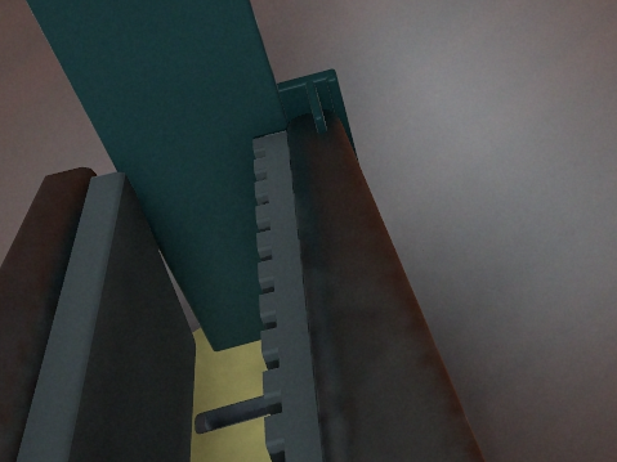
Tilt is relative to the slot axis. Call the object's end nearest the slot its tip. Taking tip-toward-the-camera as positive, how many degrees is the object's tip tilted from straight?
-14 degrees
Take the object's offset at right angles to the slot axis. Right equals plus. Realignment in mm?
-3.8 mm
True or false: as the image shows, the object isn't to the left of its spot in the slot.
True
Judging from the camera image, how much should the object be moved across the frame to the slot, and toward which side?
3.8 mm toward the left
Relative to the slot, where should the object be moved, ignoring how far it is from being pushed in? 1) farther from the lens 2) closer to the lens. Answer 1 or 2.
1
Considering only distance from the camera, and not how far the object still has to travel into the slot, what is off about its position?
It is too close to the camera
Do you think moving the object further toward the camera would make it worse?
Yes
